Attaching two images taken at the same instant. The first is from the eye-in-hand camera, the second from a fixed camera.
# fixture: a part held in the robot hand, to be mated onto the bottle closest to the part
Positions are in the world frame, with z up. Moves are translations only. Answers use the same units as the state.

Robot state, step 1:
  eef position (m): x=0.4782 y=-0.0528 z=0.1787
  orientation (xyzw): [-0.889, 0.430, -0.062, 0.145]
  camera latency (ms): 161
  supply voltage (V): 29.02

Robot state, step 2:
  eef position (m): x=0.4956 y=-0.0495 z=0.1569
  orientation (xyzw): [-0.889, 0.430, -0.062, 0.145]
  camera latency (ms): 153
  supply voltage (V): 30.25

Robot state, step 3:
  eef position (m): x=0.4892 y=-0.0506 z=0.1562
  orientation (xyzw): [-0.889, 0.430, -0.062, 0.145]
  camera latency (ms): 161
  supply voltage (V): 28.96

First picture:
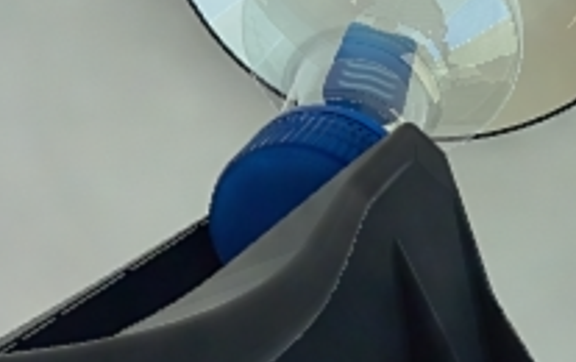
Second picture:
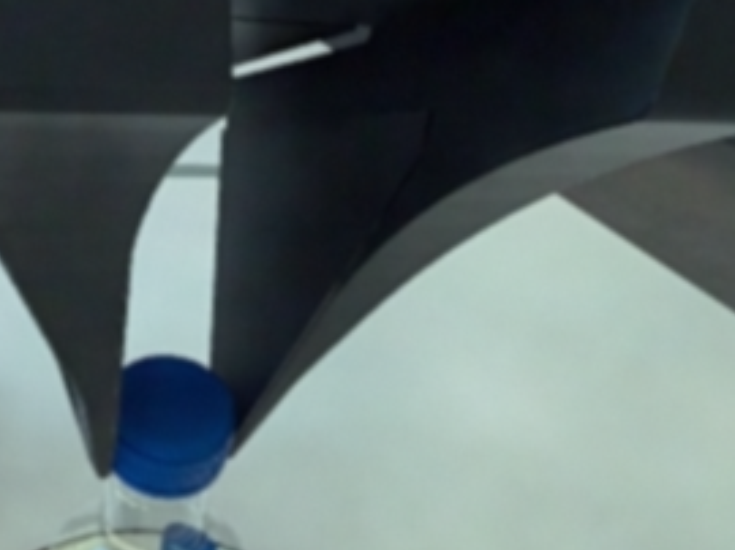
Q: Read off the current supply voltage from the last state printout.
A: 28.96 V
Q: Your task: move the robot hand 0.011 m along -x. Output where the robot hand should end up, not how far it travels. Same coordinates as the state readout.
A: x=0.4782 y=-0.0506 z=0.1562
